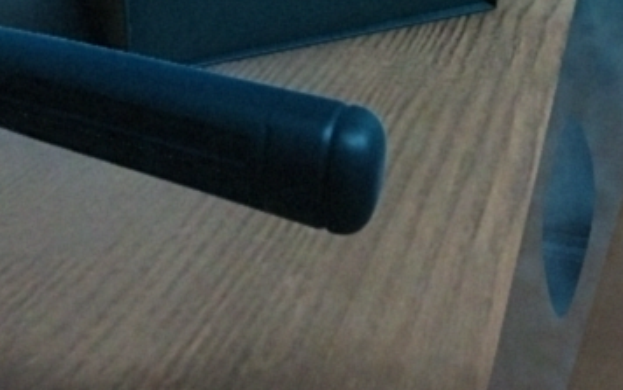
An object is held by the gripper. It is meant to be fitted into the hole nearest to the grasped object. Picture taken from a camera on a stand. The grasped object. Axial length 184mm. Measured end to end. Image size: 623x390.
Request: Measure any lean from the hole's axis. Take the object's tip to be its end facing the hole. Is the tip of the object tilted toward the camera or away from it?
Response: toward
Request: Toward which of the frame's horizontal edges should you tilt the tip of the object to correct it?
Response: Toward the top edge
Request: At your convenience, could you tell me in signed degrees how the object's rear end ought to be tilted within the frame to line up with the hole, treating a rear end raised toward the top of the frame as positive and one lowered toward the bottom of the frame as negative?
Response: -4°
